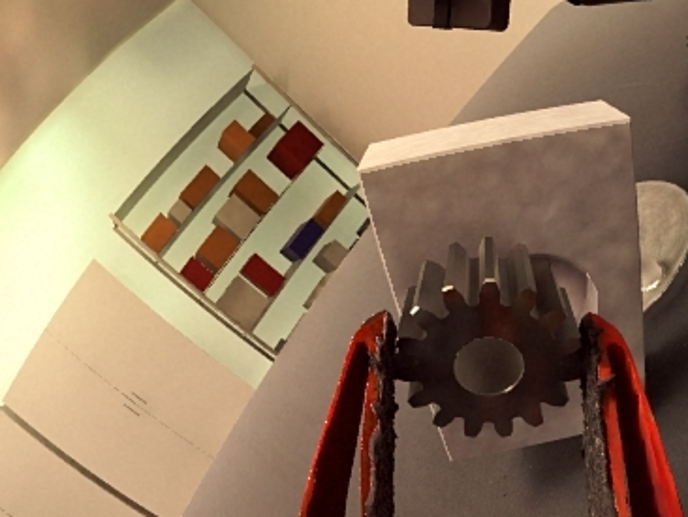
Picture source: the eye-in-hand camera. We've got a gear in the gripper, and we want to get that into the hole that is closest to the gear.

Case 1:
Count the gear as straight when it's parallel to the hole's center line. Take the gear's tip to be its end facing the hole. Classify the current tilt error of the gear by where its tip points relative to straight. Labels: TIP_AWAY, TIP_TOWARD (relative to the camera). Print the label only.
TIP_AWAY
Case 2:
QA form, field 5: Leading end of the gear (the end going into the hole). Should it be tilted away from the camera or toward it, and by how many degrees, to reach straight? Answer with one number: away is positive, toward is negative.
-4°
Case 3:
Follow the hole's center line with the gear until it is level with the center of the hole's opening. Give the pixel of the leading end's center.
[476, 250]
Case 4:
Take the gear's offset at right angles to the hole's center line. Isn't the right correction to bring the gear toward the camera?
No
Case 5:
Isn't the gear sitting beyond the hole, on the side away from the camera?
No
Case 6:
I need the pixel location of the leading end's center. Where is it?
[486, 313]
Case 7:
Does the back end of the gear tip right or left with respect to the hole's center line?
left
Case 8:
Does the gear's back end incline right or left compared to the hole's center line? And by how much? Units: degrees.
left, 3°
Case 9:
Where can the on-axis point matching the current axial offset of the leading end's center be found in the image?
[556, 381]
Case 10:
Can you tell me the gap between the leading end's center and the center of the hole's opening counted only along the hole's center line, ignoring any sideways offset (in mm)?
38 mm
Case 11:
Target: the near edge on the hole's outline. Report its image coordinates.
[522, 255]
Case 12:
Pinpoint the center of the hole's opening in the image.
[535, 312]
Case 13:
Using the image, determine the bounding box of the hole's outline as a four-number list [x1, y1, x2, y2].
[470, 254, 597, 364]
